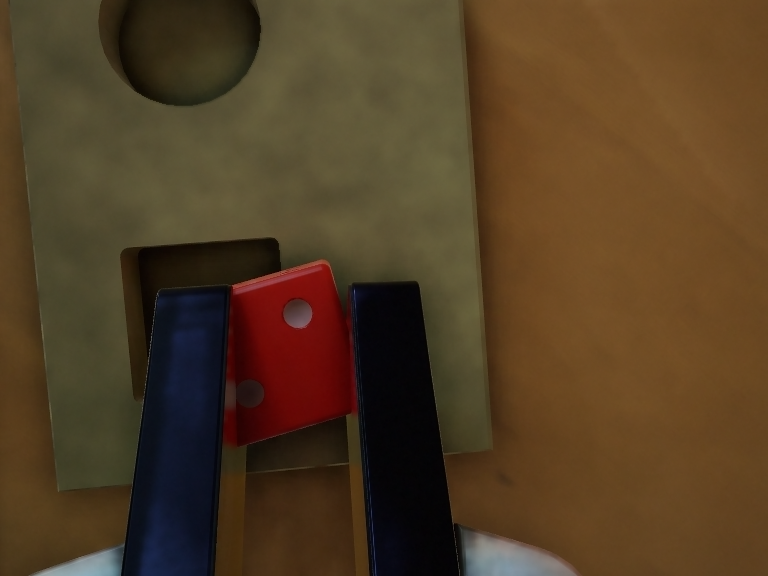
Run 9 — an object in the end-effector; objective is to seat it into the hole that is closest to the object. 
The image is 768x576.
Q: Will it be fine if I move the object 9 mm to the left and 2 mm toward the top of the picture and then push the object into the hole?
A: Not yet. Twist the object 12° clockwise, as seen from its tail end. Then make that move, and slide it straight in.

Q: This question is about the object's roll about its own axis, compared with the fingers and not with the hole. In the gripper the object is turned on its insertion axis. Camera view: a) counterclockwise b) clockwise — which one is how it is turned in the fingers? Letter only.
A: a

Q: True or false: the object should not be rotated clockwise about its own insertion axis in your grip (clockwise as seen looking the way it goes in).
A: False
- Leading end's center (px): [283, 338]
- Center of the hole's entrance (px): [206, 320]
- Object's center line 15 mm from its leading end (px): [275, 357]
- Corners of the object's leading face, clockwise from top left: [201, 294], [327, 257], [363, 381], [239, 418]
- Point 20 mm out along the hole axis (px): [176, 339]
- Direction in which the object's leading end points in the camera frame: [-0.08, -0.06, 0.99]
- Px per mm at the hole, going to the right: 8.3

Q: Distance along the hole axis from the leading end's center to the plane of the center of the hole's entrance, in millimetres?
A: Unclear when looking along the axis: about 2 to 13 mm. A side view would help.
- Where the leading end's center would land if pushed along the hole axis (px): [284, 335]
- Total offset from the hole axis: 10 mm
